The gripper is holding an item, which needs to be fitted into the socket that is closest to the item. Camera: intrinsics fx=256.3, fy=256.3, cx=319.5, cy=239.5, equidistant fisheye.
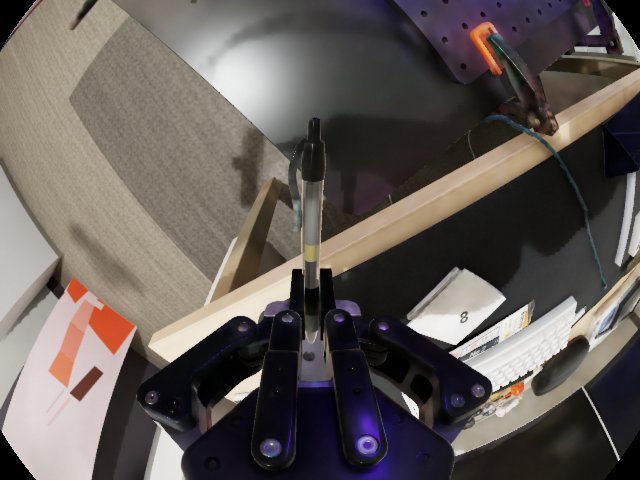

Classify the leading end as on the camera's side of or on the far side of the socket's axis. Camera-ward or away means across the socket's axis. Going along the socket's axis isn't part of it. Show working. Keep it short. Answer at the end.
Leading end at (311, 341), socket at (308, 356)
Gap along the axis ≈ 22.1 mm
Pushed straight in, it lands at (311, 358)
Its miss has a component of 2.2 px towards the camera
Scale that way ≈ 1.04 px/mm
Offset = 2.2 / 1.04 = 2.1 mm
Answer: camera's side
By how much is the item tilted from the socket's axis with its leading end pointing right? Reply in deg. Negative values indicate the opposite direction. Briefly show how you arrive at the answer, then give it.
Leading end at (311, 341)
50 mm back along its center line: (311, 290)
If it were straight, that would be at (310, 290)
The difference has a component of 1.5 px right
At about 1.72 px/mm, that's 1.5 / 1.72 = 0.9 mm
Its tail end leans asin(0.9 / 50) = 1° that way, so its leading end points left
Answer: -1
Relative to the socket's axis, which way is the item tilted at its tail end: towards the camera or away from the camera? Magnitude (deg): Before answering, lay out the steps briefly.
If it were straight, the item would be seen about 37° from end-on
It's seen about 37° from end-on
Its tail end leans 37 - 37 = 0°
Answer: 0 degrees
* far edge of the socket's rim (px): (308, 351)
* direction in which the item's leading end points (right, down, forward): [-0.03, 0.86, 0.51]
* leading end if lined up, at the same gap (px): (308, 339)
